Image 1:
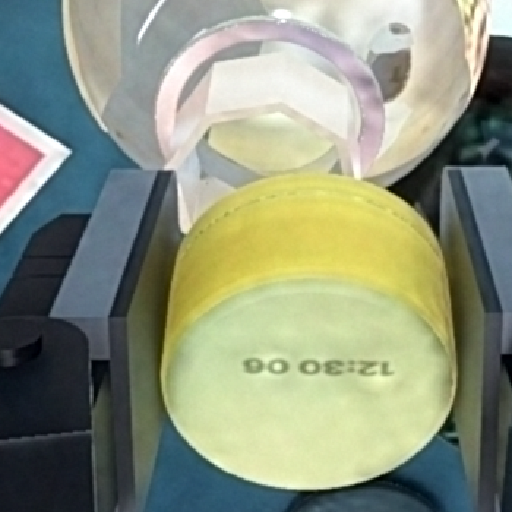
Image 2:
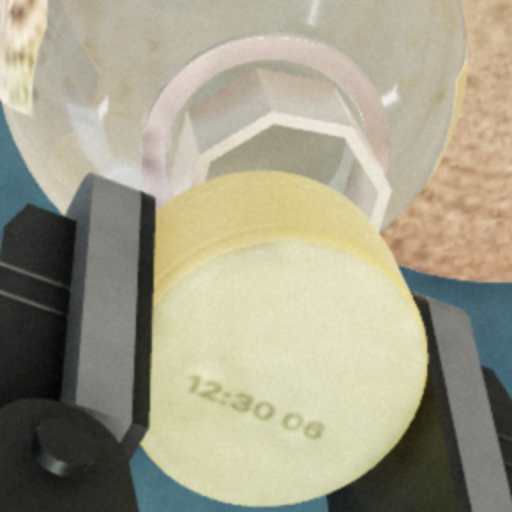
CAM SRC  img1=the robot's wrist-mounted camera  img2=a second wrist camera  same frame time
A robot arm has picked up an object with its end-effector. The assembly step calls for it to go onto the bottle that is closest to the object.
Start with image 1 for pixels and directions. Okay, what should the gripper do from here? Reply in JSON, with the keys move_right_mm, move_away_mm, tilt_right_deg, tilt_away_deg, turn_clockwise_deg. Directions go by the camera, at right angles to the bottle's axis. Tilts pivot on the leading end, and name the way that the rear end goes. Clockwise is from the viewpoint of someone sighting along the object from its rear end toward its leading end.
{"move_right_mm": -6.3, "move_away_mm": 3.1, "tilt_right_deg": -1, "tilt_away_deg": -2, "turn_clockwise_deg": 0}
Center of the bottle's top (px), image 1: [263, 186]
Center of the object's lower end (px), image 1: [310, 280]
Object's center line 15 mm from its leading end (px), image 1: [309, 376]
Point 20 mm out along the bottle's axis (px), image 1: [254, 285]
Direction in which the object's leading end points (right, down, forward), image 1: [-0.05, -0.51, 0.86]
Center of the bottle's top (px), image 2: [286, 211]
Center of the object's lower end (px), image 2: [253, 304]
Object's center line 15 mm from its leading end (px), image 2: [276, 371]
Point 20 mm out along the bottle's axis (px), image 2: [315, 291]
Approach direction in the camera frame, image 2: [-0.18, -0.51, 0.84]
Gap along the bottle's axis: 22.5 mm
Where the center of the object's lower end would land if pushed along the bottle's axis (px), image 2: [227, 211]
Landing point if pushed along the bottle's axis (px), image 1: [314, 169]
